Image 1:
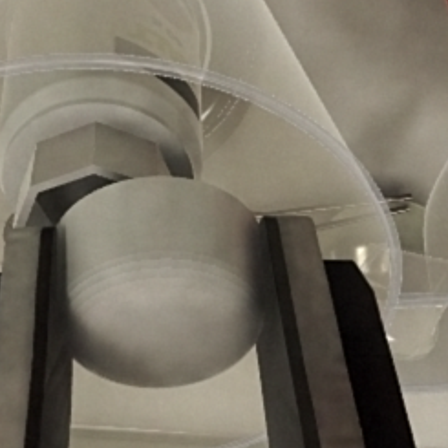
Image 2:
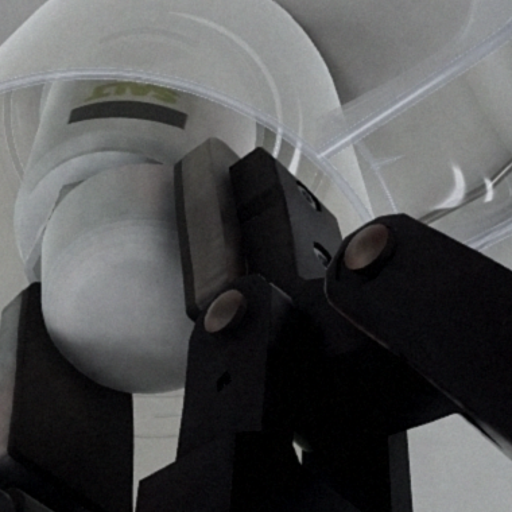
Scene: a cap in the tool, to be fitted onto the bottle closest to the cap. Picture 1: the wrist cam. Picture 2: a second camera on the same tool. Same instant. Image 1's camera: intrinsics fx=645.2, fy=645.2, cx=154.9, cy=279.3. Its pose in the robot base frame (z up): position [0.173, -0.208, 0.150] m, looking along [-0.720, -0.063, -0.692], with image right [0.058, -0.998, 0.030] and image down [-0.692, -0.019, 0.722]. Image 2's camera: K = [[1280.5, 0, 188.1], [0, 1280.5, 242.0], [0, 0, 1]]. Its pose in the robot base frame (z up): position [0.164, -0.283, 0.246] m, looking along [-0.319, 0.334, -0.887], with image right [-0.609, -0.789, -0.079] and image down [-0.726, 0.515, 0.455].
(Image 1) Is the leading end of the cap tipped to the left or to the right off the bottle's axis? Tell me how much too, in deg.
1° left
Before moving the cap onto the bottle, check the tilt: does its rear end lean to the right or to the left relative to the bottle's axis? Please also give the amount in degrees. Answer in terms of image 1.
1° right
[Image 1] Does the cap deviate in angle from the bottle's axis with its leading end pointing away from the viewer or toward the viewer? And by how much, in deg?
4° toward
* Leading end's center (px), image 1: (157, 257)
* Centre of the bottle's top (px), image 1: (96, 234)
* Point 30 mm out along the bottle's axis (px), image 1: (88, 396)
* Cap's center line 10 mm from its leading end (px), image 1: (159, 309)
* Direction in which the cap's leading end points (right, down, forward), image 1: [-0.04, -0.77, 0.64]
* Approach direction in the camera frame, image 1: [-0.03, -0.72, 0.69]
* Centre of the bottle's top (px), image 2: (107, 278)
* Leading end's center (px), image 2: (150, 261)
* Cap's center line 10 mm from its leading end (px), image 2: (146, 297)
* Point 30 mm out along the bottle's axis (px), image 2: (77, 386)
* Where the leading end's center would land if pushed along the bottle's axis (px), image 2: (153, 245)
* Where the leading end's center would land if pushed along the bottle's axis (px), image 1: (155, 234)
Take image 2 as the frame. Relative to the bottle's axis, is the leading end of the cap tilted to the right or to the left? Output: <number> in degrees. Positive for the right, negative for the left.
-3
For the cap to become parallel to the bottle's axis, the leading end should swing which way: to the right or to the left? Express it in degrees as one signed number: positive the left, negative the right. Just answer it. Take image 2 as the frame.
-3
